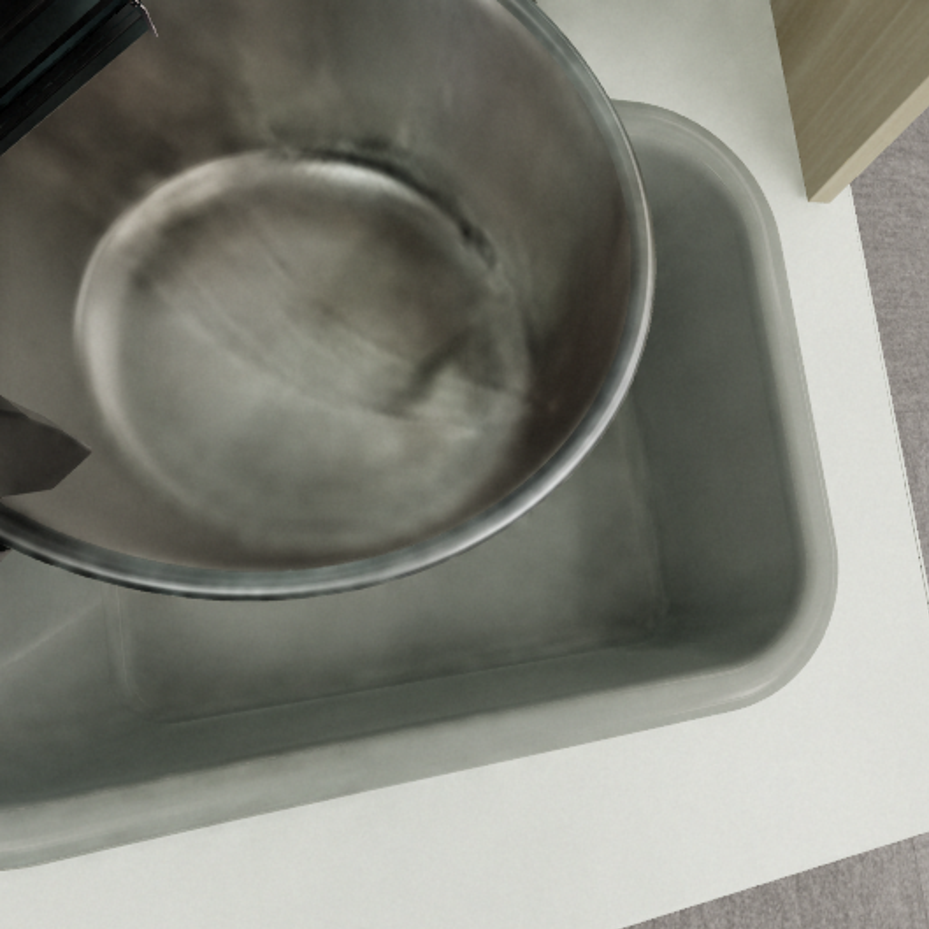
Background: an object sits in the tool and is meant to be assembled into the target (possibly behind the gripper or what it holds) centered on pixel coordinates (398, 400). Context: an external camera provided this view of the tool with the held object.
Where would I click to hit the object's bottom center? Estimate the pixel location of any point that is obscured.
(325, 361)
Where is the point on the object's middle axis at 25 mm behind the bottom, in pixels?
(305, 295)
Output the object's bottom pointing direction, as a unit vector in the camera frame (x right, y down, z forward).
[-0.22, 0.17, 0.96]
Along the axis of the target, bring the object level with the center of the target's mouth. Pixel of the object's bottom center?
(331, 383)
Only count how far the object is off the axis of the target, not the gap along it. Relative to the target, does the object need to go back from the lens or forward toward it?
Forward toward the lens, 4.8 mm.
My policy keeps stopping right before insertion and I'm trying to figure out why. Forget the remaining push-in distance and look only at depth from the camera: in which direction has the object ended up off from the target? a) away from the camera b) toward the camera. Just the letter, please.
a
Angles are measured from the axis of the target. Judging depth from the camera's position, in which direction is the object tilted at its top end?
Away from the camera's position
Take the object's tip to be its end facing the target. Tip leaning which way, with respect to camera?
Toward the camera.
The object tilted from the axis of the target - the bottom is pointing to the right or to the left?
Right
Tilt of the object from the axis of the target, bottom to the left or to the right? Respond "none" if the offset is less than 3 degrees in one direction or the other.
none
